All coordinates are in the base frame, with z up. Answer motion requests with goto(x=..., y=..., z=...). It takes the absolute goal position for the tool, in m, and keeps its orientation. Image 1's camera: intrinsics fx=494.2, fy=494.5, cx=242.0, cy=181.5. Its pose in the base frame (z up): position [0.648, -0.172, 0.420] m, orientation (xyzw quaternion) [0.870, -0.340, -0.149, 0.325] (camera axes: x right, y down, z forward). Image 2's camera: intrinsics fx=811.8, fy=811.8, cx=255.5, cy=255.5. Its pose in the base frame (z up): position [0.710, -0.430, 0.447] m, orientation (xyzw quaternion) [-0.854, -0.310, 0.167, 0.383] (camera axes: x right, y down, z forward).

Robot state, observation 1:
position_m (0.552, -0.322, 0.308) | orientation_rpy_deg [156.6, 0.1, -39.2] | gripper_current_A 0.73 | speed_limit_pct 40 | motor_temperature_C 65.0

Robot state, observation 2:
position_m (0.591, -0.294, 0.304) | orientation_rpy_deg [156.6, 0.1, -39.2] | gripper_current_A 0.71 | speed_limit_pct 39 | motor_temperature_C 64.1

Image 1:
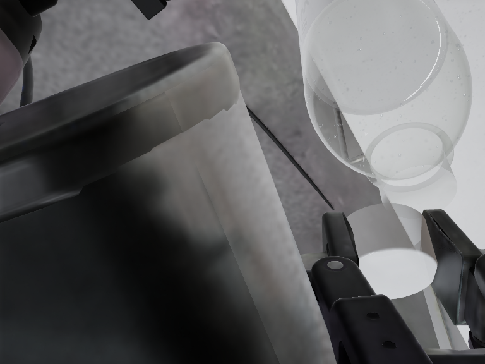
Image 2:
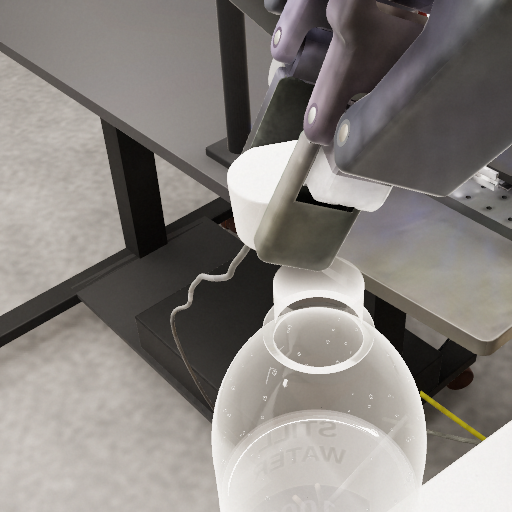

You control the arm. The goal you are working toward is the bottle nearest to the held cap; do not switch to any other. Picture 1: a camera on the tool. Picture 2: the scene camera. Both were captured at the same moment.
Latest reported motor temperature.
64.1 C
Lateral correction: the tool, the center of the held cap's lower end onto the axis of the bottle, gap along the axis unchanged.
goto(x=0.606, y=-0.299, z=0.304)
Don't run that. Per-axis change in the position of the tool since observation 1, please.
(0.039, 0.028, -0.004)
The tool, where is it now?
(0.591, -0.294, 0.304)
